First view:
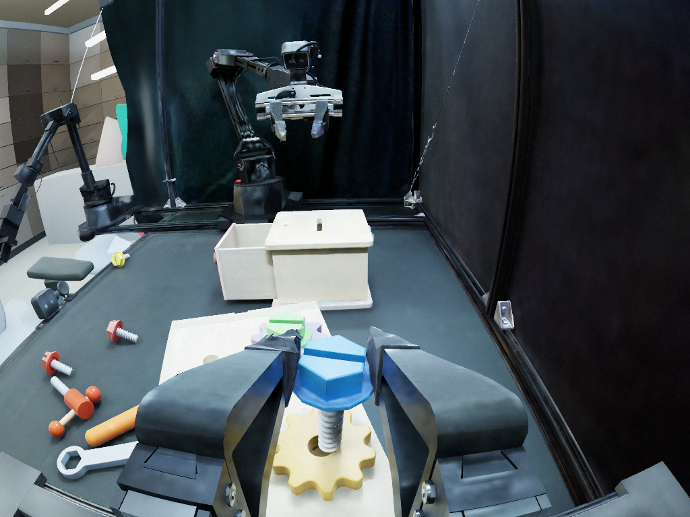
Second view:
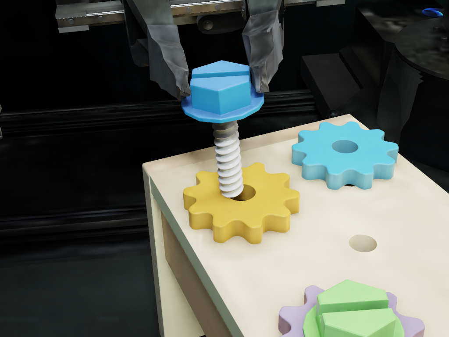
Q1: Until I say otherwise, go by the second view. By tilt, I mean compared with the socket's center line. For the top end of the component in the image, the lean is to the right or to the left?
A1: left
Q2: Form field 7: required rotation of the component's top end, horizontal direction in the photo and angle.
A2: Right, 3.2°
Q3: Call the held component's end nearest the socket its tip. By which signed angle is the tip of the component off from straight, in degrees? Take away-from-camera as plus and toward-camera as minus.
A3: +1.6°
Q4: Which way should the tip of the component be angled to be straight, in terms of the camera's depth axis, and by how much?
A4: Toward the camera, 1.6°
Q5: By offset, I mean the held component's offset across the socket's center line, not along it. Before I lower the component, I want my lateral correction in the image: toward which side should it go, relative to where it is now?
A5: The right.
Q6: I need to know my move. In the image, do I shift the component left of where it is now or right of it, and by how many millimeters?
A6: Right of it, 4 mm
